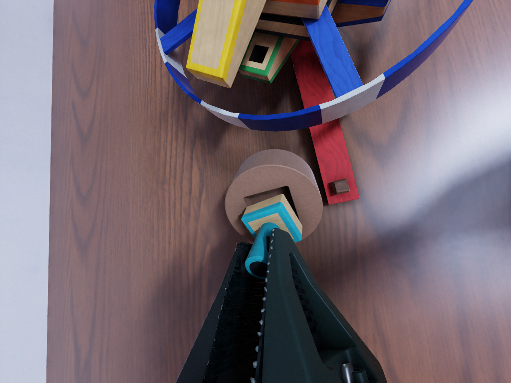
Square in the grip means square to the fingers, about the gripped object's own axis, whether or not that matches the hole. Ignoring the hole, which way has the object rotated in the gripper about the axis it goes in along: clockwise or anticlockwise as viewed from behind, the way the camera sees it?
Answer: clockwise
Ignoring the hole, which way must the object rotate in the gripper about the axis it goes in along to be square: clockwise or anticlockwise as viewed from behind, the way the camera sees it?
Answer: anticlockwise
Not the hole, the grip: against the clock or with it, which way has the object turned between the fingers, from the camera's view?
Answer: with
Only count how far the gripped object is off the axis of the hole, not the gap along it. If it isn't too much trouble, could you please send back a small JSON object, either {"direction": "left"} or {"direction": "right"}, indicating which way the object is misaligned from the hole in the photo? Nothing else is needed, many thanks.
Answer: {"direction": "right"}
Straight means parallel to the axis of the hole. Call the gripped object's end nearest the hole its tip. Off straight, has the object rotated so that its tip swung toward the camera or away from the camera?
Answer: Toward the camera
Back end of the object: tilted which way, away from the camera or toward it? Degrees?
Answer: Away from the camera, 4°
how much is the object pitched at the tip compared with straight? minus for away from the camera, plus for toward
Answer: +4°
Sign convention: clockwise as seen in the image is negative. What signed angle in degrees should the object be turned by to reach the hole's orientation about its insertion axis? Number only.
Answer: -11
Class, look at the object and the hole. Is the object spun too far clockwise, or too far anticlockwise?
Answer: anticlockwise
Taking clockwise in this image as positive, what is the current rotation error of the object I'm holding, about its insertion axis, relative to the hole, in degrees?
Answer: -11°
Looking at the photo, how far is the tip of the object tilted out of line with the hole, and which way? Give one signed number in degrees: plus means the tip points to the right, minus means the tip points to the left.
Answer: 6°
